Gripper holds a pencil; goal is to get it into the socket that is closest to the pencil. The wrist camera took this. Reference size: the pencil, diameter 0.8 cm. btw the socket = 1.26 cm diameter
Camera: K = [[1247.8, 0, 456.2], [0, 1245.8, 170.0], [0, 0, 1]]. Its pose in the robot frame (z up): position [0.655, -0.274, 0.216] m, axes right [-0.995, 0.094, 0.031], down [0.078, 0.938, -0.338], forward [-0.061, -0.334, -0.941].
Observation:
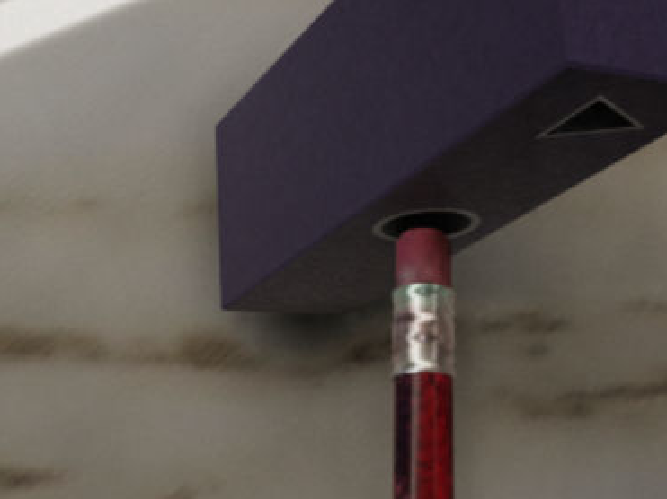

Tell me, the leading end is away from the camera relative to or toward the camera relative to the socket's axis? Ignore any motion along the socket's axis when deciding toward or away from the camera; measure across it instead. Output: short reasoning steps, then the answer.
Leading end at (423, 235), socket at (426, 225)
Gap along the axis ≈ 3.8 mm
Pushed straight in, it lands at (421, 208)
Its miss has a component of 18.0 px toward the camera
Scale that way ≈ 2.22 px/mm
Offset = 18.0 / 2.22 = 8.1 mm
Final answer: toward
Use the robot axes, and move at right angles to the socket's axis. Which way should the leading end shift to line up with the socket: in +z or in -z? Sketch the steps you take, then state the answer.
Move right ≈ 0.5 mm, along [-1.00, 0.00, 0.03]
Move away from the camera ≈ 8.1 mm, along [-0.03, 0.00, -1.00]
z: 0.5 × 0.03 + 8.1 × -1.0 = -8.1 mm
Final answer: -z
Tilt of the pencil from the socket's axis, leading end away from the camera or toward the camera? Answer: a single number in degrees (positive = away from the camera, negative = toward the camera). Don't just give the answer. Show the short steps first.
Leading end at (423, 235)
30 mm back along its center line: (423, 465)
If it were straight, that would be at (444, 467)
The difference has a component of 2.3 px toward the camera
At about 0.92 px/mm, that's 2.3 / 0.92 = 2.5 mm
Its rear end leans asin(2.5 / 30) = 5° that way, so its leading end points away from the camera
Final answer: 5
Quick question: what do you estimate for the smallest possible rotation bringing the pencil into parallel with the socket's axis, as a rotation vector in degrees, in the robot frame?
[-5, 0, 5]
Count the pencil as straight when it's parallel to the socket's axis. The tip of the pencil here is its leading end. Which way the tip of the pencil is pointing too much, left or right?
It points too much to the right.
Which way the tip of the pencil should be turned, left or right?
It should be turned to the left.
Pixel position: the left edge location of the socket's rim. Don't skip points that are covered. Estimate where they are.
(381, 229)
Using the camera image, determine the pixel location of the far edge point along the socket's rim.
(427, 238)
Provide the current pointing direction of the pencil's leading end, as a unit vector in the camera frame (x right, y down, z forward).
[-0.01, -0.91, 0.41]
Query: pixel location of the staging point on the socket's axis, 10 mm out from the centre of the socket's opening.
(433, 295)
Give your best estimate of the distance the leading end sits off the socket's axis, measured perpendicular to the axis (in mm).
8.2 mm
